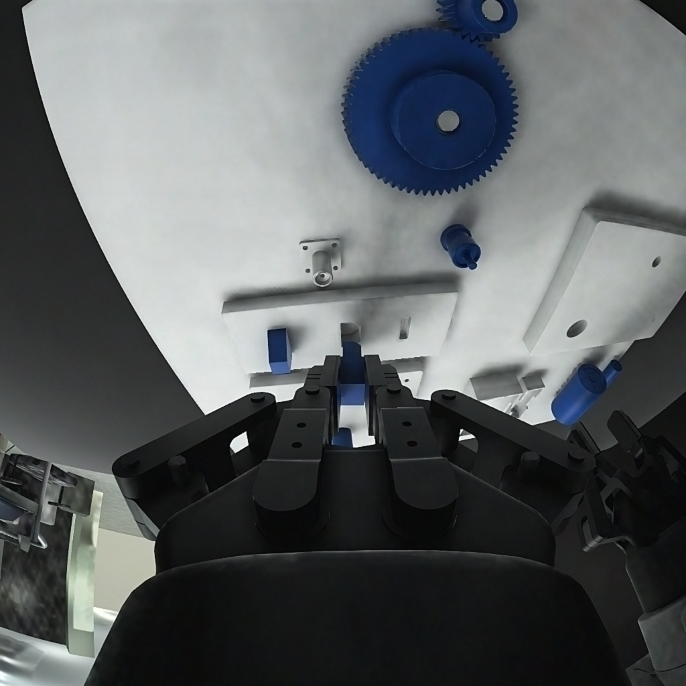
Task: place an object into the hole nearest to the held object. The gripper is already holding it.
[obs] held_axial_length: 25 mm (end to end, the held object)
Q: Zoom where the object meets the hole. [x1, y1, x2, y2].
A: [290, 320, 390, 420]
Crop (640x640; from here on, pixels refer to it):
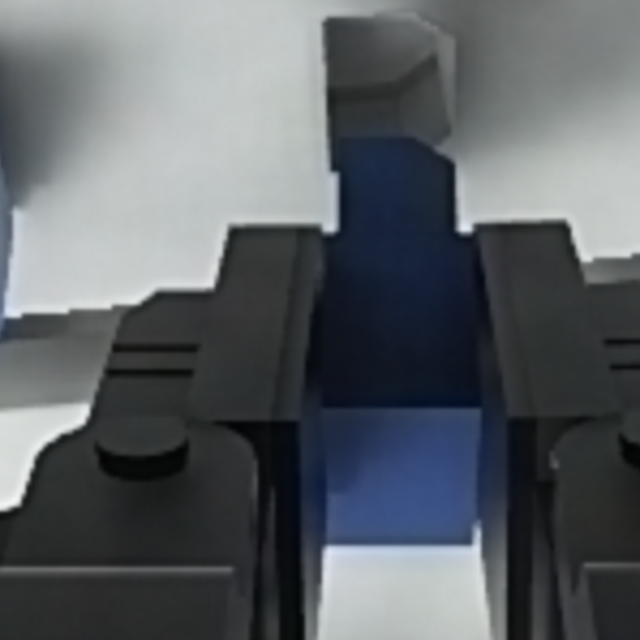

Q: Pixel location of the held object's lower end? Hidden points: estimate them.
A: [395, 205]

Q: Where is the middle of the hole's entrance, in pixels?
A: [390, 94]

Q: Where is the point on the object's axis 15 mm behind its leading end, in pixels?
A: [398, 363]

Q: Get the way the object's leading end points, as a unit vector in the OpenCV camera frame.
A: [0.00, -0.79, 0.62]

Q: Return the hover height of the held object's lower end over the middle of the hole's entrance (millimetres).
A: 7

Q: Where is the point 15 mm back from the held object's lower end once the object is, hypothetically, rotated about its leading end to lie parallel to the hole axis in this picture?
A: [418, 358]

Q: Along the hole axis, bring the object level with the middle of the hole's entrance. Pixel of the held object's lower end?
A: [384, 135]

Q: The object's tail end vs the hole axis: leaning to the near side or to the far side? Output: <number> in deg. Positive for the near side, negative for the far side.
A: -1

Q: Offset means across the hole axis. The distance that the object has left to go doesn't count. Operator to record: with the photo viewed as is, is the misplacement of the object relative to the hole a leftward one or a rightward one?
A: Leftward

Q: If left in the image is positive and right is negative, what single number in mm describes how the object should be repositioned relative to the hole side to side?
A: -1 mm

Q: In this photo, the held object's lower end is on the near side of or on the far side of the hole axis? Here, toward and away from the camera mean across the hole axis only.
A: far side

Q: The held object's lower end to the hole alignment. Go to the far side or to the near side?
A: near side

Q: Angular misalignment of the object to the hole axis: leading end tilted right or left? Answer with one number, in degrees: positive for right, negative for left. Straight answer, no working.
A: +6

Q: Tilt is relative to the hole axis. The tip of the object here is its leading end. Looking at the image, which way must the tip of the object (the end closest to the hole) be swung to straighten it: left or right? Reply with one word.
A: left
